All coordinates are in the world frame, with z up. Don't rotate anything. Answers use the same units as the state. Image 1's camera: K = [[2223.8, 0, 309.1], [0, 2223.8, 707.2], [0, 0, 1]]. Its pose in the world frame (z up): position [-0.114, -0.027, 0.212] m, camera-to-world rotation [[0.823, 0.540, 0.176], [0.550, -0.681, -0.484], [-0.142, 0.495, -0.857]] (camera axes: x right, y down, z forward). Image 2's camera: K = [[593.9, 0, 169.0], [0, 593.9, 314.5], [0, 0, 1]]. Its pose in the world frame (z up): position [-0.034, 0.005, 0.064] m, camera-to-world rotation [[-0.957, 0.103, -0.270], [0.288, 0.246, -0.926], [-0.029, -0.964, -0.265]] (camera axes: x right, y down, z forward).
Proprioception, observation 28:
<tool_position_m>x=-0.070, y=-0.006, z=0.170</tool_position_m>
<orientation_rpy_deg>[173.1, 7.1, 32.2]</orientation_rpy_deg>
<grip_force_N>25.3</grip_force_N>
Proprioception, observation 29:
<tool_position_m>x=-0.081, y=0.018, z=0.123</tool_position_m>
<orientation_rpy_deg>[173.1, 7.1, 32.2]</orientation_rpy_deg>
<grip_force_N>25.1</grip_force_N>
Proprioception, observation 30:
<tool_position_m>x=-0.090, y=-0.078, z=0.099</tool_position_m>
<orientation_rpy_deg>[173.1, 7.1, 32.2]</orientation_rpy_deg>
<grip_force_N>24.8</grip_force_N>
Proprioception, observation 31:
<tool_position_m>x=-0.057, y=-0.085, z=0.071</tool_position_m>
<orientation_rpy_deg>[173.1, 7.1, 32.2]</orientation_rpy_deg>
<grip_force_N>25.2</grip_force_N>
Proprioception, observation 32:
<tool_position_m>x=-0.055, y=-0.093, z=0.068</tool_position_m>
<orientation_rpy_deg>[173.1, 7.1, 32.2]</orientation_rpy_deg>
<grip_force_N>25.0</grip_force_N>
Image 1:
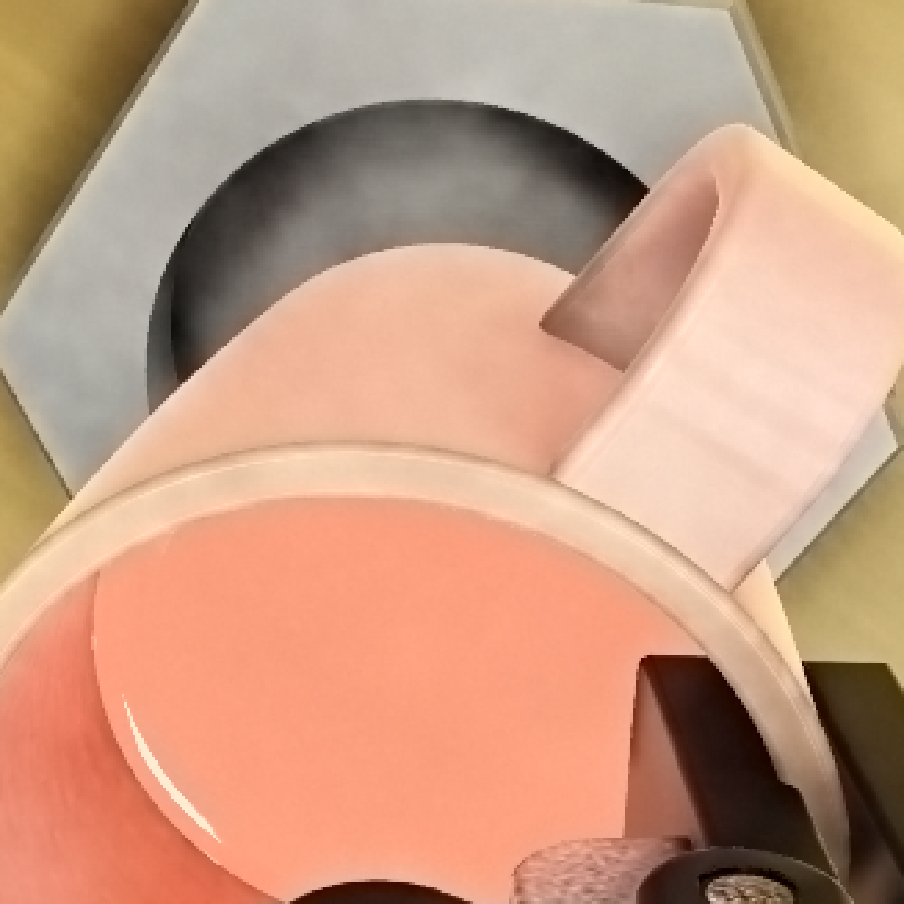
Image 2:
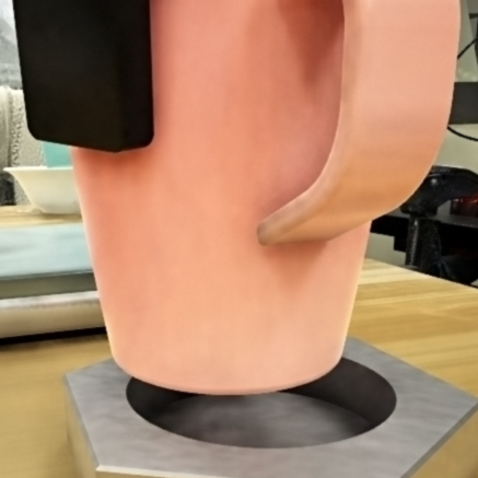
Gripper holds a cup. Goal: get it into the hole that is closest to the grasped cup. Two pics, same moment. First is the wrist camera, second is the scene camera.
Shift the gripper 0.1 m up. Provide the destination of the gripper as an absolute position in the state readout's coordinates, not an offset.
x=-0.055, y=-0.093, z=0.168

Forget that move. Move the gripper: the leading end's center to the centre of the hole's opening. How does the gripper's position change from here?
x=-0.006, y=0.004, z=-0.006

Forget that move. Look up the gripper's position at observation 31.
x=-0.057, y=-0.085, z=0.071

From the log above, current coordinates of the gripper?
x=-0.055, y=-0.093, z=0.068
